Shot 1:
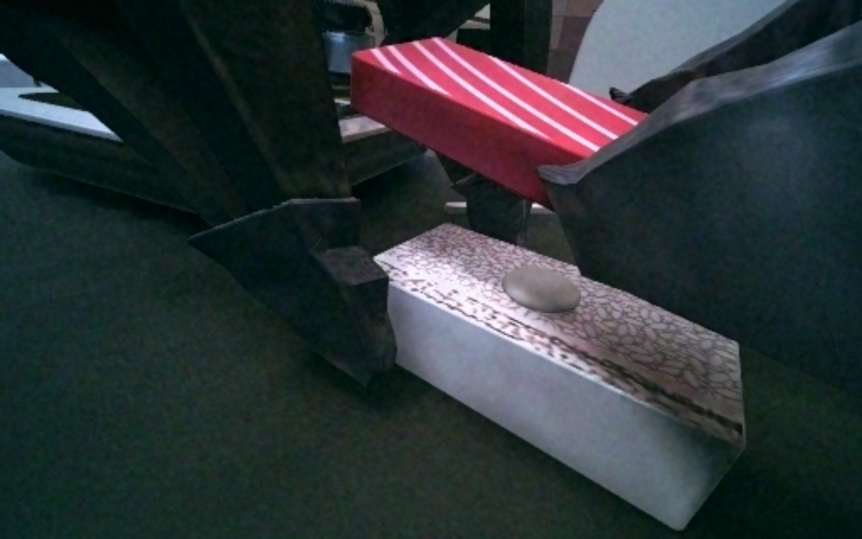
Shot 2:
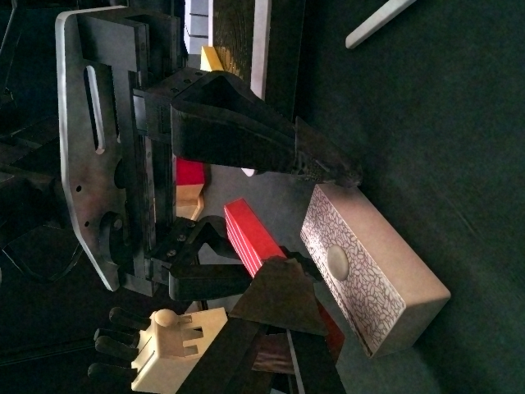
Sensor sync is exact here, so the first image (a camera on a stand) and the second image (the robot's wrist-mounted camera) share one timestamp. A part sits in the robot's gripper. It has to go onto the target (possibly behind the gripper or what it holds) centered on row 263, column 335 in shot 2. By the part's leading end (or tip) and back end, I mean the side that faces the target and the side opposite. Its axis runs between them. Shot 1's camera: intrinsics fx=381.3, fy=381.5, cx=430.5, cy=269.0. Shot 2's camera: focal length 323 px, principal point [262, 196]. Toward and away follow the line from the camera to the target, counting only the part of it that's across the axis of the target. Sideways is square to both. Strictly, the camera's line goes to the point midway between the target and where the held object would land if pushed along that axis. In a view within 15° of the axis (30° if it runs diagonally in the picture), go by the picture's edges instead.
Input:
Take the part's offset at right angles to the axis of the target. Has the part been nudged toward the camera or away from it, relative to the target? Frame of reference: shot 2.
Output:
Away from it
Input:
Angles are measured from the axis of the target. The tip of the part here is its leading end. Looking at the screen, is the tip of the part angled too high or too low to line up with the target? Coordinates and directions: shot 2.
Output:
Too high
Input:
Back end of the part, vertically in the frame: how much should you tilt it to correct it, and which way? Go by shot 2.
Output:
16°, up
